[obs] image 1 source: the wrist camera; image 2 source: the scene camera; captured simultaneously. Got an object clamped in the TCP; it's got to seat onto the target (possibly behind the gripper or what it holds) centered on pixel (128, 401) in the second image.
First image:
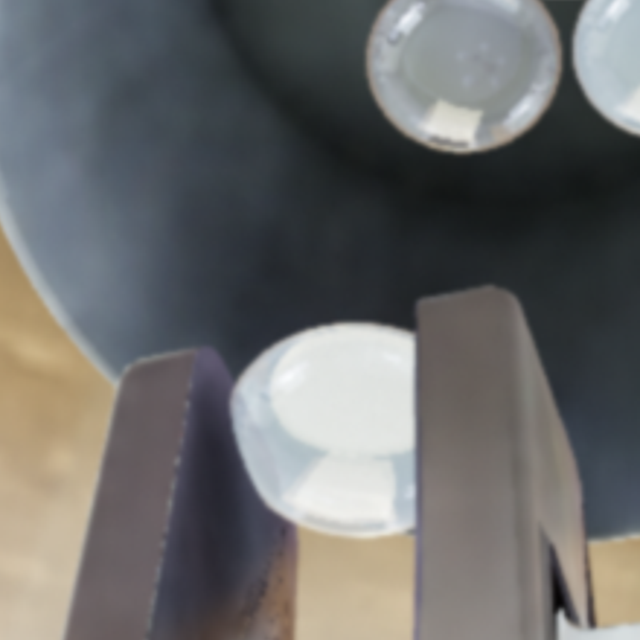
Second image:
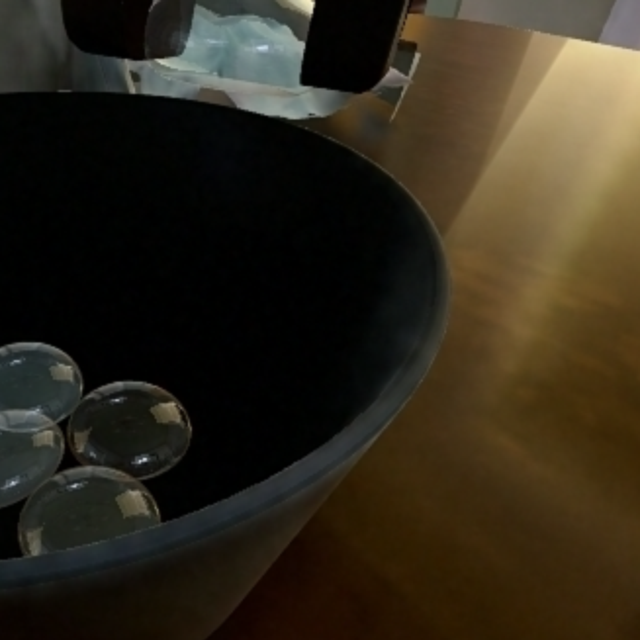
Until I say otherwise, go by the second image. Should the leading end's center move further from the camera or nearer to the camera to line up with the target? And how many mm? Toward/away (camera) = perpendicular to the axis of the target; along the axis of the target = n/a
1.4 mm nearer

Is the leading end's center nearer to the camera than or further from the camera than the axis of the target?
Further

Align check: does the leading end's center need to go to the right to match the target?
No

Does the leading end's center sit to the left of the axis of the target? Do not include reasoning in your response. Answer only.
No

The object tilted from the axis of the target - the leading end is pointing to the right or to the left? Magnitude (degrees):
7 degrees left

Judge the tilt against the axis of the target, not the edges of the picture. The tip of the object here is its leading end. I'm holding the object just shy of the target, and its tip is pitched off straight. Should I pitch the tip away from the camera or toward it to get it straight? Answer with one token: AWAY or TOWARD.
AWAY
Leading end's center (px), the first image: (360, 396)
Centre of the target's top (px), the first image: (464, 84)
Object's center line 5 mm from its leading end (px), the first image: (357, 448)
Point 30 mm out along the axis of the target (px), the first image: (472, 238)
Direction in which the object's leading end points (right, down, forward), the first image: [0.03, -0.63, 0.78]
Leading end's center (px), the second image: (229, 84)
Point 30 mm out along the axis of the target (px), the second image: (122, 198)
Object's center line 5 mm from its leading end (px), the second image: (240, 24)
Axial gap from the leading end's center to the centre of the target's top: 41.0 mm
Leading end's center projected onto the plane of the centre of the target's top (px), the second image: (202, 397)
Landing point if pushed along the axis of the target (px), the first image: (377, 152)

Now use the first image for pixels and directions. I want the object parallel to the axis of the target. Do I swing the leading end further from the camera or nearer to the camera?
Further

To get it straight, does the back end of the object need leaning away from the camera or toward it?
Toward the camera

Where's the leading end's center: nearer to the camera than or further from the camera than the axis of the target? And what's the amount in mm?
7.3 mm further

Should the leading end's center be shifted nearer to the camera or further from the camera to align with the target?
Nearer
